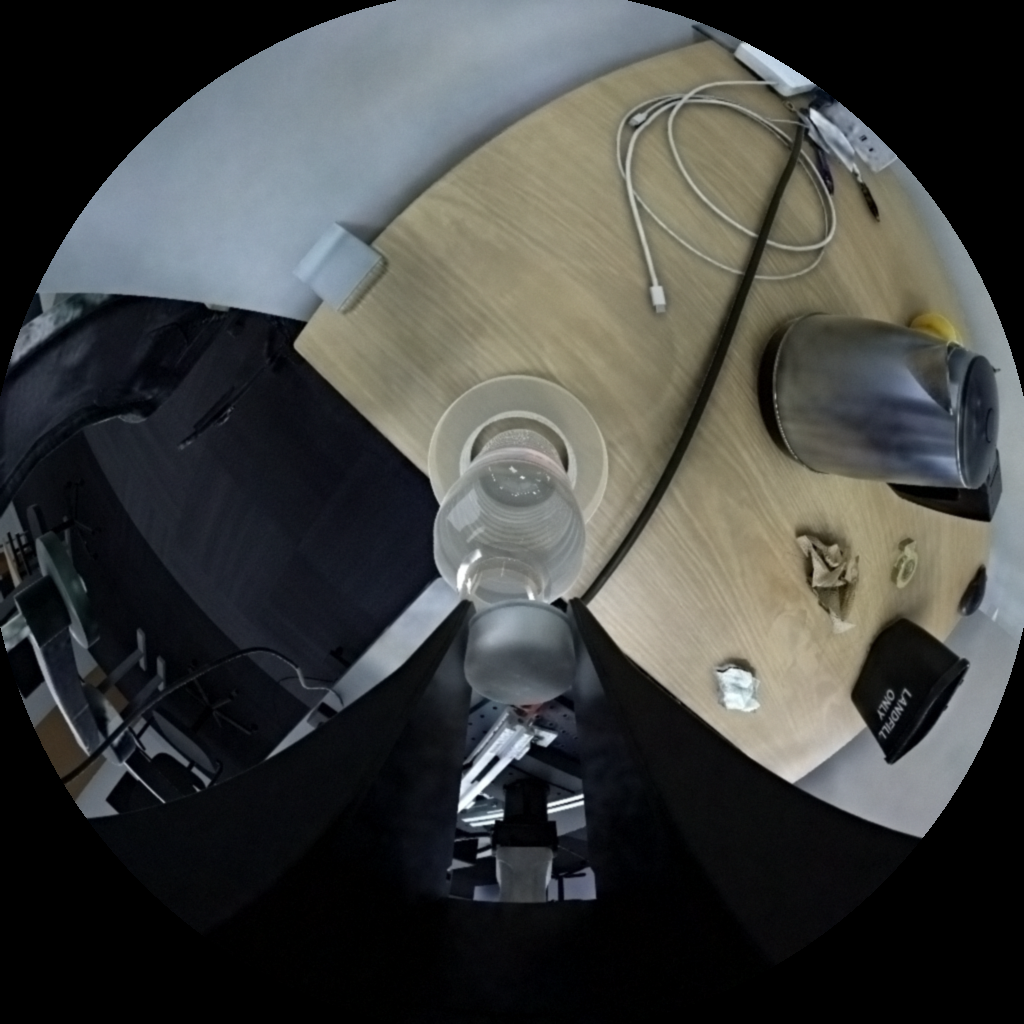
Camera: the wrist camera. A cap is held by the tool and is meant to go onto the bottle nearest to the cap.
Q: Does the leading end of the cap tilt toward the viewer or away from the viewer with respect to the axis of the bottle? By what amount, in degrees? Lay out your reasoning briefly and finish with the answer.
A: If it were straight, the cap would be seen about 40° from end-on
It's seen about 47° from end-on
Its tail end leans 47 - 40 = 7° away from the viewer, so its leading end points toward the viewer
Answer: Toward, 7°
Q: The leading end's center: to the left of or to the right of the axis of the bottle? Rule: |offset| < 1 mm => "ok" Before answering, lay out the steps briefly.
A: Leading end at (520, 640), bottle at (501, 606)
Gap along the axis ≈ 14.8 mm
Pushed straight on, it lands at (522, 607)
Its miss has a component of 21.3 px to the right
Scale that way ≈ 3.45 px/mm
Offset = 21.3 / 3.45 = 6.2 mm
Answer: Right
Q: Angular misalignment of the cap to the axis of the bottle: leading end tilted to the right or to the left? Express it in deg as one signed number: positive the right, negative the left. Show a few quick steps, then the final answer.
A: Leading end at (520, 640)
10 mm back along its center line: (520, 670)
If it were straight, that would be at (519, 666)
The difference has a component of 1.0 px to the right
At about 4.27 px/mm, that's 1.0 / 4.27 = 0.2 mm
Its tail end leans asin(0.2 / 10) = 1° that way, so its leading end points to the left
Answer: -1
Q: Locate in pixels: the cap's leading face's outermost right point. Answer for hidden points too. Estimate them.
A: (576, 642)
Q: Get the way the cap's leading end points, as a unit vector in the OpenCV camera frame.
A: [0.03, -0.45, 0.89]
